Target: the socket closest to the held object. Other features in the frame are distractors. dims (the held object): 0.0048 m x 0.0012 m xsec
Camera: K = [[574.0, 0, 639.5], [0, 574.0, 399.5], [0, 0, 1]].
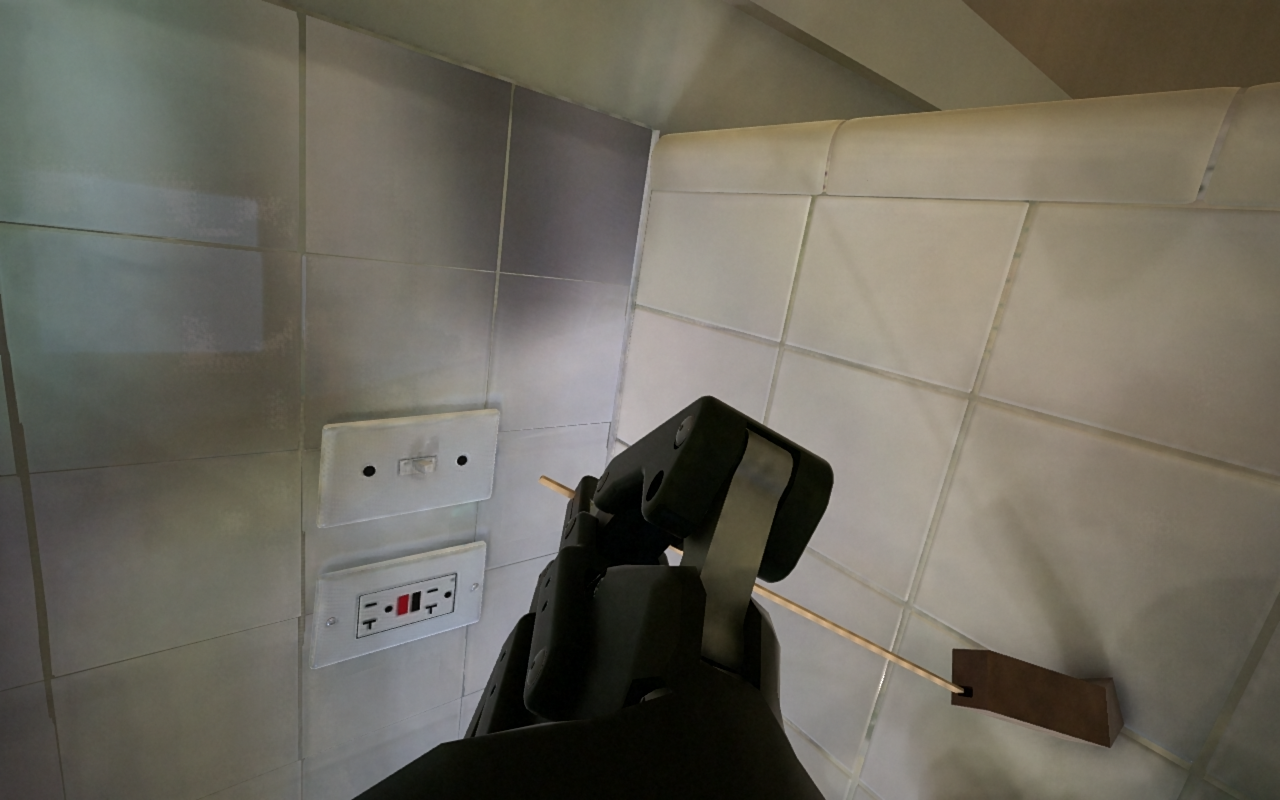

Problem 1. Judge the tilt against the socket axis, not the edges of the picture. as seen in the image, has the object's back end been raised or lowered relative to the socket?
it's been raised.
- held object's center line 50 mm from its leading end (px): (855, 638)
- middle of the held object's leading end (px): (959, 690)
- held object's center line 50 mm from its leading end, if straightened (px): (843, 654)
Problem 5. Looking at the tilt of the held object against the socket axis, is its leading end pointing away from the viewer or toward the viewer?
away
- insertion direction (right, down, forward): [0.93, 0.34, 0.14]
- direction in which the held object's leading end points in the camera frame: [0.86, 0.48, 0.18]
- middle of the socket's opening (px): (965, 691)
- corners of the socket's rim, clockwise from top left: (957, 685), (972, 686), (972, 697), (957, 695)
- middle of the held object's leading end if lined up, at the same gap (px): (959, 689)
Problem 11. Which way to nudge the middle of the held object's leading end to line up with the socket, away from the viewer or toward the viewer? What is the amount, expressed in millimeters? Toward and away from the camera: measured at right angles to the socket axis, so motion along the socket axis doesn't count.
away, 0.1 mm
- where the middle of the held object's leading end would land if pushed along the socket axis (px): (965, 692)
